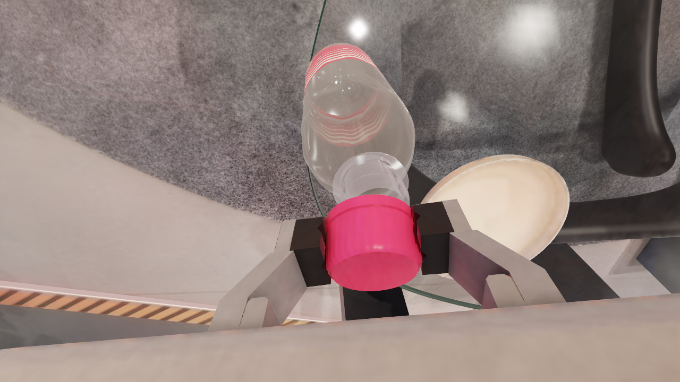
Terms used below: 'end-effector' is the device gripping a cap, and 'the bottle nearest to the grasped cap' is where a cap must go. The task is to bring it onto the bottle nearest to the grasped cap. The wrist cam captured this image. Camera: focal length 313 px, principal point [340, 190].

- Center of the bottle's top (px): [377, 211]
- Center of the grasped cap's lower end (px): [369, 222]
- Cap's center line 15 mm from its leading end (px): [373, 261]
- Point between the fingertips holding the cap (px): [369, 221]
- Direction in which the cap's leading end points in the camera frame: [-0.02, -0.76, 0.65]
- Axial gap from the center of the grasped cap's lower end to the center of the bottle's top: 10.0 mm
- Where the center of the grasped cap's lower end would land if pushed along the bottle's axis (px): [365, 206]

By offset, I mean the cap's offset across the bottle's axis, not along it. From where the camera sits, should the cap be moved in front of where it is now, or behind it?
behind

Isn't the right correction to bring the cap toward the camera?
No

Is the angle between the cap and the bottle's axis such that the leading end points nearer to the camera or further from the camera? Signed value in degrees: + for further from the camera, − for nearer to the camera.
-15

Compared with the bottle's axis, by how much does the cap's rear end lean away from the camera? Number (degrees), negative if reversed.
15

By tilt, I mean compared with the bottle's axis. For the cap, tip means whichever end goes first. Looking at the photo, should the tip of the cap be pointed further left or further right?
It should be pointed further left.

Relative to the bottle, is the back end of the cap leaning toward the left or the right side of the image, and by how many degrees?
Toward the left side, 7 degrees
